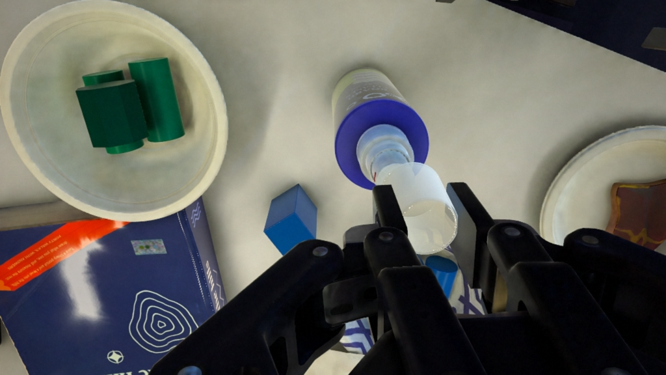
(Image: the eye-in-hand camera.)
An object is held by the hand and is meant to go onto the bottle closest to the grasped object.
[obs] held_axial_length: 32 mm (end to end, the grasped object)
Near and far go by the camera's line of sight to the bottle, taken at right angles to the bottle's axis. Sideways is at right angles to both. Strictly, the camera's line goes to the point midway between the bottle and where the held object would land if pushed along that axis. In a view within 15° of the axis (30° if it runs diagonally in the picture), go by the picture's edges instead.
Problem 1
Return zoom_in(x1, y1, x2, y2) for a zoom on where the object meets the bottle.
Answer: zoom_in(340, 130, 460, 250)
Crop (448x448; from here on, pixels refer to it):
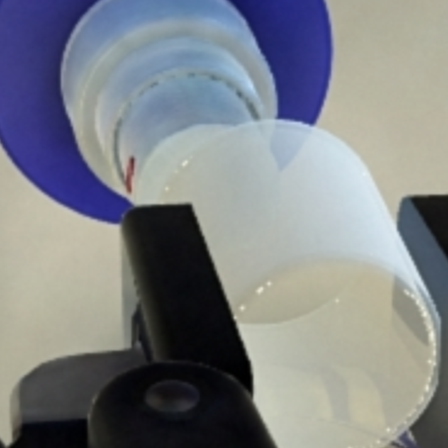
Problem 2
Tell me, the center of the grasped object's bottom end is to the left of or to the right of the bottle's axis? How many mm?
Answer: 4.5 mm right
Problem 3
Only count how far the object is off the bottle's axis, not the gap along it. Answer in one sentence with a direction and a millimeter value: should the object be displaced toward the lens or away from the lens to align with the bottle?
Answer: It should be displaced 0.7 mm away from the lens.
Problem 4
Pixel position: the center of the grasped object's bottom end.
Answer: (265, 227)
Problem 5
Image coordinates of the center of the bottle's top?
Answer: (208, 194)
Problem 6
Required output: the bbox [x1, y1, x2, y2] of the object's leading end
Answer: [151, 119, 379, 330]
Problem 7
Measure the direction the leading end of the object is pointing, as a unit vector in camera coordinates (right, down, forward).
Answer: [-0.02, -0.39, 0.92]
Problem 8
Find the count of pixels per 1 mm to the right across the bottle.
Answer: 8.7
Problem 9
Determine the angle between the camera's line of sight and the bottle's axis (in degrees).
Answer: 23
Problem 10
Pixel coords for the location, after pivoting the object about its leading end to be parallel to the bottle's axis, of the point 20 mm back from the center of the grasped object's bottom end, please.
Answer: (300, 306)
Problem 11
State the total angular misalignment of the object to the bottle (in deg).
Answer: 1
